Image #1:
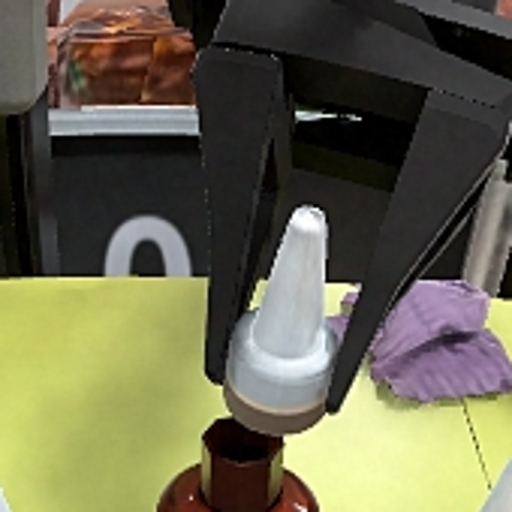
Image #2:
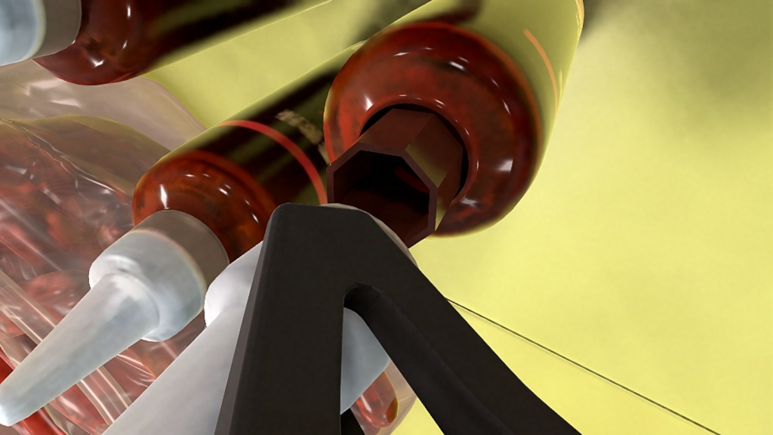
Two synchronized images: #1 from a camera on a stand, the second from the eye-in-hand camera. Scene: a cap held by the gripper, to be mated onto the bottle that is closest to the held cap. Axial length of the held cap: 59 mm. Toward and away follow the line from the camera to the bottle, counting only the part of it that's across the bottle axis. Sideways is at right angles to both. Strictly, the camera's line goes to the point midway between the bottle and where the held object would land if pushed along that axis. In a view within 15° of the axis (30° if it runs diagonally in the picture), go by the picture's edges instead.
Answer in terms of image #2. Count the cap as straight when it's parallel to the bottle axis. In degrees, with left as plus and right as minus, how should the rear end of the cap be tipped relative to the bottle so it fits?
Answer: -10°
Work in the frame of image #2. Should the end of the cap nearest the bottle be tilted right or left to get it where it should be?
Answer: left
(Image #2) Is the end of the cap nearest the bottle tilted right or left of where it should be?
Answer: right
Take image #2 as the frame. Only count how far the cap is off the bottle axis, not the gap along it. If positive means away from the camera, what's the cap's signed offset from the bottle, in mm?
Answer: +7 mm
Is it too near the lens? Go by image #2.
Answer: No
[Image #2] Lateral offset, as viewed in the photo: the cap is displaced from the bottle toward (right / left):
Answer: Right
